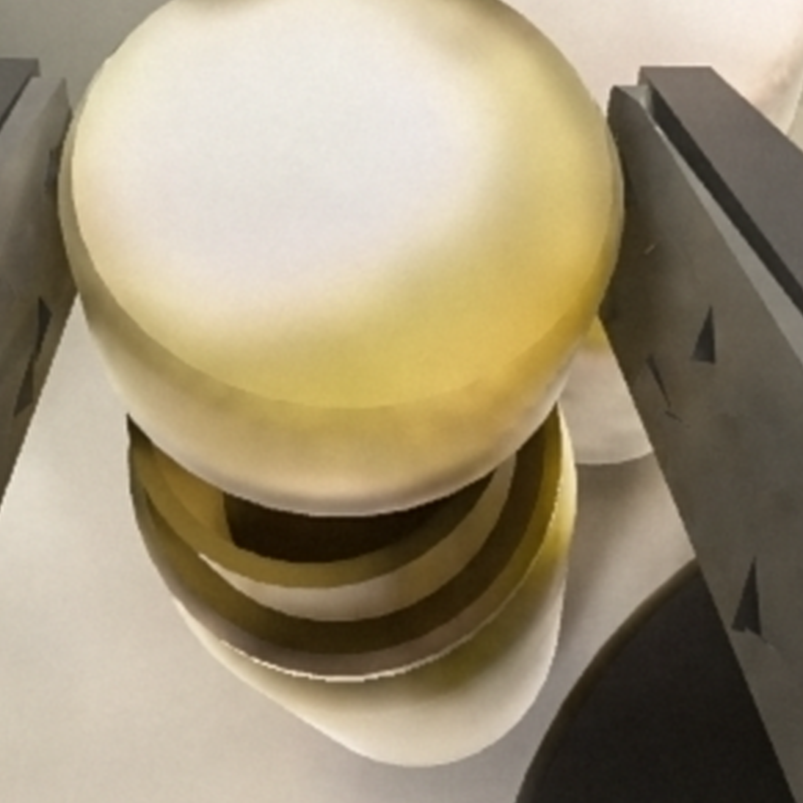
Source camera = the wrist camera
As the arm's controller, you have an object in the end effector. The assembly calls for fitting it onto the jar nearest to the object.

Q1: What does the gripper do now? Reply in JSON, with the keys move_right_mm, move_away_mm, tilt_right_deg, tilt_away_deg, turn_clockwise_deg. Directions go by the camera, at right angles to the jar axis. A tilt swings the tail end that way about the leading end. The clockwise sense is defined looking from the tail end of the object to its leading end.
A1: {"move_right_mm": -3.6, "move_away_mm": -4.0, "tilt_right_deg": -10, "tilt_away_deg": 1, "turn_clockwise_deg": 0}
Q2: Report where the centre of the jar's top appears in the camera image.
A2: (315, 374)
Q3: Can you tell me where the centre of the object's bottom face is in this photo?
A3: (333, 267)
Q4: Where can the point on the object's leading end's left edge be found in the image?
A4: (93, 340)
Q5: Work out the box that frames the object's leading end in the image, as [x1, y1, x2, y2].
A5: [88, 74, 580, 523]
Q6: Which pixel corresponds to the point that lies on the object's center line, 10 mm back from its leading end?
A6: (338, 187)
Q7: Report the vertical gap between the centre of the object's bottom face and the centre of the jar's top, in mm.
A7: 5.6 mm
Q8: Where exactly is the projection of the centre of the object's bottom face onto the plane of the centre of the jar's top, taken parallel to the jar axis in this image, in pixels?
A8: (345, 302)
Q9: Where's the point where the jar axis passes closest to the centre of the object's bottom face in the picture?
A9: (301, 343)
